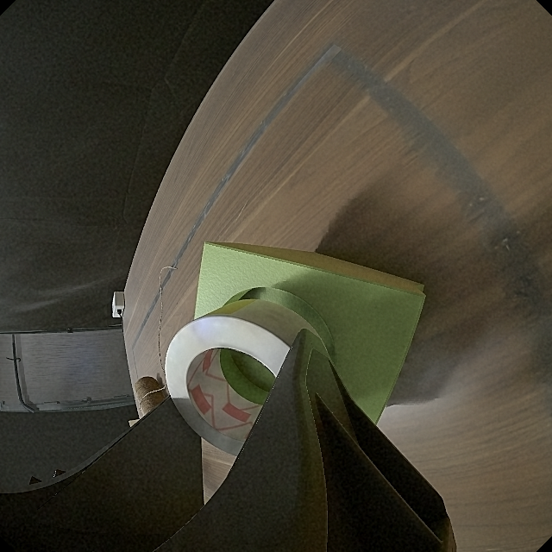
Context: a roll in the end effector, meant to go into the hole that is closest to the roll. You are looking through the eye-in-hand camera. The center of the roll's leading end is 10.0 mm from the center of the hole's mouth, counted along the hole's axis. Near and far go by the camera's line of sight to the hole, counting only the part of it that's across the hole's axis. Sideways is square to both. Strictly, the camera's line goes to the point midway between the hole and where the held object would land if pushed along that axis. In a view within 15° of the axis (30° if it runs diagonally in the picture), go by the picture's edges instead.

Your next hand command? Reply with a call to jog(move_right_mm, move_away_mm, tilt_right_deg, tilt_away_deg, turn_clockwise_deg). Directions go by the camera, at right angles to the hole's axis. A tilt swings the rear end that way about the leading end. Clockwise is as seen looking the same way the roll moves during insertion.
jog(-2.3, -2.3, -3, 0, 0)
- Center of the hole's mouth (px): (267, 354)
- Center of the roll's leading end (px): (259, 368)
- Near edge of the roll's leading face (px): (307, 321)
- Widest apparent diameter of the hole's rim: 133 px
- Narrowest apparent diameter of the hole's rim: 114 px
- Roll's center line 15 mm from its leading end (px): (246, 383)
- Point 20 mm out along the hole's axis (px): (249, 370)
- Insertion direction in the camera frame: [0.35, -0.09, 0.93]
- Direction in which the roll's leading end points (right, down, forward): [0.31, -0.12, 0.94]
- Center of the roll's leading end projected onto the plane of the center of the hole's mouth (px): (267, 360)
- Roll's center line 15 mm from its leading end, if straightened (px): (245, 382)
